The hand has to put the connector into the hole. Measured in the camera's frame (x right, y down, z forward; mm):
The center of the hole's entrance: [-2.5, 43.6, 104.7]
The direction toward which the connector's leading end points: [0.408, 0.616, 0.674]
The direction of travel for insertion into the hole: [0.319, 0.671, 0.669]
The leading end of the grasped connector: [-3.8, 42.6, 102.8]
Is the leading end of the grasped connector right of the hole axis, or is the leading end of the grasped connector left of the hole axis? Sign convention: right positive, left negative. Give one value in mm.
-1
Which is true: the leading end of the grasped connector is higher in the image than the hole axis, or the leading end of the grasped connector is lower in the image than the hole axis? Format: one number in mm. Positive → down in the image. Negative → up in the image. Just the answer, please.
1
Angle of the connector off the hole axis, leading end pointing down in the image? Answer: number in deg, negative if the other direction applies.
-2
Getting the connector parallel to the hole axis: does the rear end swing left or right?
right
